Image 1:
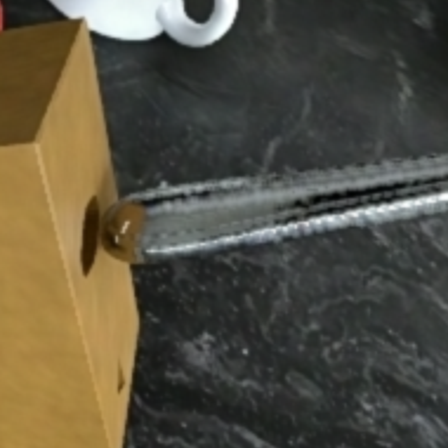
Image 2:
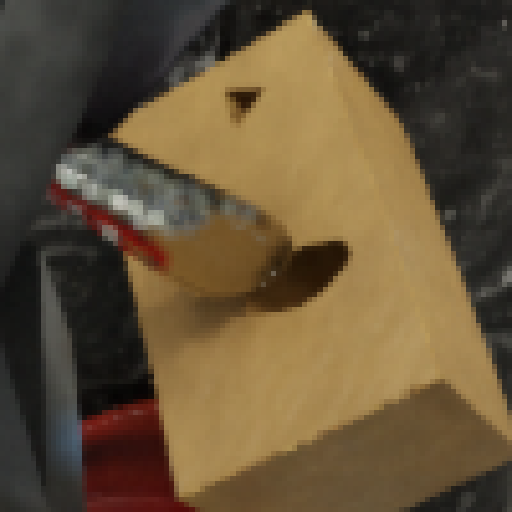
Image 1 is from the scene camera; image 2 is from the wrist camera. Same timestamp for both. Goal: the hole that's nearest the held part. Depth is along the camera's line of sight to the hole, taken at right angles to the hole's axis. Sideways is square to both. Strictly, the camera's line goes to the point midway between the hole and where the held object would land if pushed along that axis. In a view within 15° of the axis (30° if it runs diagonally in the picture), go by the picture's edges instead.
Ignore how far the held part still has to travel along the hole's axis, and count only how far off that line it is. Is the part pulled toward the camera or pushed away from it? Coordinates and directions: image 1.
pushed
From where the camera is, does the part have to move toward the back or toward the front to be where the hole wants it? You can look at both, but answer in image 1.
front
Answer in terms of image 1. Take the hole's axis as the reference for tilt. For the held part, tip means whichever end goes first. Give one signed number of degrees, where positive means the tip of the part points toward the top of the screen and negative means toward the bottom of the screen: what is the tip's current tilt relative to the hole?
-5
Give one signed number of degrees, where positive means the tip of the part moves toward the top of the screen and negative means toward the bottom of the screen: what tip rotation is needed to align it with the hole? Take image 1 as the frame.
5
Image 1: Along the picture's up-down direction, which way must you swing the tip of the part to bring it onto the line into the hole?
Upward
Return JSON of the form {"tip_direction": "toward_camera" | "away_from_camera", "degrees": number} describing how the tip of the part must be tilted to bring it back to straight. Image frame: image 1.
{"tip_direction": "away_from_camera", "degrees": 5}
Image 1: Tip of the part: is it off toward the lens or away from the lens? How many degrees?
Toward the lens, 5°
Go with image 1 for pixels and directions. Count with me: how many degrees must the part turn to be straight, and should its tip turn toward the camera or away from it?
5 degrees, away from the camera.
